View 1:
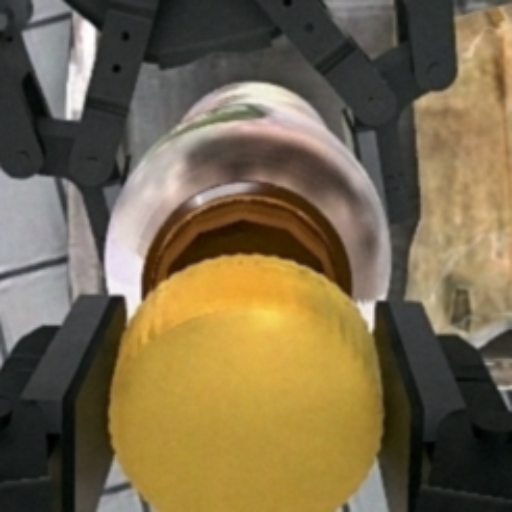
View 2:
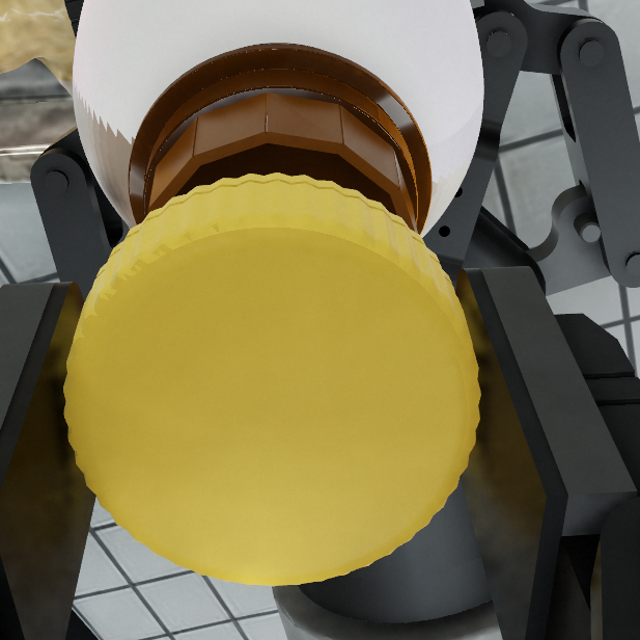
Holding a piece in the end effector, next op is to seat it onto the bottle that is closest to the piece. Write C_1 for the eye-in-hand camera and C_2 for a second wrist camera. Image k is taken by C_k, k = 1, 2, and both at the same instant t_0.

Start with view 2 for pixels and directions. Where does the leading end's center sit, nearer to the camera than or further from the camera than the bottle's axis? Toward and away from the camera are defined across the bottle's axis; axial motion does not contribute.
Nearer
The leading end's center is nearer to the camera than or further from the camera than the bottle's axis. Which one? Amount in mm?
Nearer, 3.2 mm
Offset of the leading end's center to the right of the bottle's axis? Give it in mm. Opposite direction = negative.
-0.7
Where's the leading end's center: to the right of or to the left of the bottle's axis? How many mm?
Left, 0.7 mm
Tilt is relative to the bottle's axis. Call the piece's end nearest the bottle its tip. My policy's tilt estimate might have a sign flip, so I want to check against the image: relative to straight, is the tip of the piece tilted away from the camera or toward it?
The tip is tilted away from the camera.
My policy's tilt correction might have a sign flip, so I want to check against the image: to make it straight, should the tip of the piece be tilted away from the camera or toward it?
The tip should be tilted toward the camera.
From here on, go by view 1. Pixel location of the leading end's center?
(247, 371)
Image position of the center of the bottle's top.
(246, 308)
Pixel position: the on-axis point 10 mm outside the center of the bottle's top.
(245, 324)
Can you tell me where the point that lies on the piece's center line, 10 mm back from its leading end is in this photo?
(246, 413)
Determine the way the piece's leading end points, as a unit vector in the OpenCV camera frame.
[0.00, -0.24, 0.97]
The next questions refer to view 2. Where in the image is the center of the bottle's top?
(281, 259)
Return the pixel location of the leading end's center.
(275, 362)
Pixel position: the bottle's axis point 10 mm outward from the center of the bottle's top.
(282, 308)
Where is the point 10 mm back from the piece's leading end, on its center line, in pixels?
(274, 406)
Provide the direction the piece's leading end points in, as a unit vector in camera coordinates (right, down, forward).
[-0.06, -0.45, 0.89]
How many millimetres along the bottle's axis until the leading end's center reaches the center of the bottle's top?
23.4 mm
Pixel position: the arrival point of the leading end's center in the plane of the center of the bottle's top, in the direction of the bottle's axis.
(275, 237)
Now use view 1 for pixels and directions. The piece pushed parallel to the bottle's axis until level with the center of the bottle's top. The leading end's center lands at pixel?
(249, 327)
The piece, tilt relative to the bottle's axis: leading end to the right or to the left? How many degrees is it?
0°
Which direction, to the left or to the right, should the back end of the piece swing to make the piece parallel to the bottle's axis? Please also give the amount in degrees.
0°
